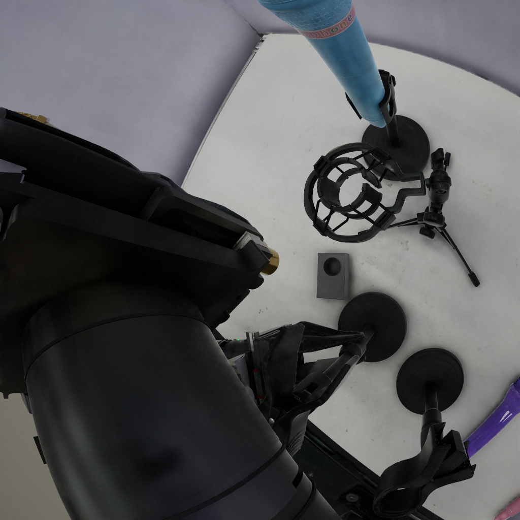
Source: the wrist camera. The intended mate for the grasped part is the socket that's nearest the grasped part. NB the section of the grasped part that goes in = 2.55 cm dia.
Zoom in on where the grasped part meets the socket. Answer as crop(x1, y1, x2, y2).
crop(250, 210, 370, 330)
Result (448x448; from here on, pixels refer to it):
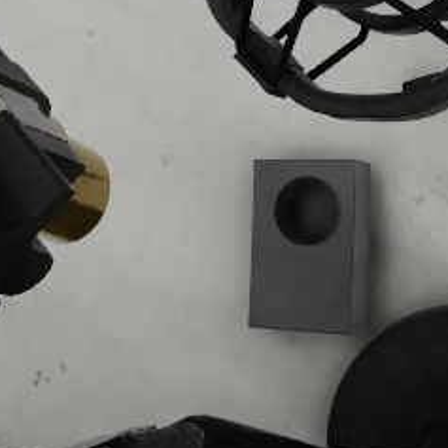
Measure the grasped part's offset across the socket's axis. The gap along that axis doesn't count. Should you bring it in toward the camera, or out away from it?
In toward the camera
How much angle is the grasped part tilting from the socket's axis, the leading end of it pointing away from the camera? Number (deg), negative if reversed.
-6
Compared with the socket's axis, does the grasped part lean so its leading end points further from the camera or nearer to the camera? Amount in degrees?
6° nearer
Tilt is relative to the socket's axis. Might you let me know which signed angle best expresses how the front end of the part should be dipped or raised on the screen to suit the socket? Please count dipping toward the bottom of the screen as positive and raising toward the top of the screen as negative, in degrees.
-12°
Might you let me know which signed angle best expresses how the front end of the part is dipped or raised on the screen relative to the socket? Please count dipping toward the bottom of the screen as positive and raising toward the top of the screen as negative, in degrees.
+12°
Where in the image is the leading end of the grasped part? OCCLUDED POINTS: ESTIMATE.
(70, 194)
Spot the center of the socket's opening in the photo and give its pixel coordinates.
(306, 211)
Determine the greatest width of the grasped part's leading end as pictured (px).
103
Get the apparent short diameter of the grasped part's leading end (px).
79
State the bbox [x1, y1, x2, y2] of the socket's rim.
[274, 176, 339, 245]
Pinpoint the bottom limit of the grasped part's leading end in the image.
(60, 245)
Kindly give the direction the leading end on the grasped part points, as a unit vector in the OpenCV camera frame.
[0.61, 0.25, 0.75]
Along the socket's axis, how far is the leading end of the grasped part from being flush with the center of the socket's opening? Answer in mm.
Can't tell exactly from this far: roughly 146 to 187 mm. A closer look would settle it.
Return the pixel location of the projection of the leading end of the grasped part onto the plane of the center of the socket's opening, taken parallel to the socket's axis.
(303, 208)
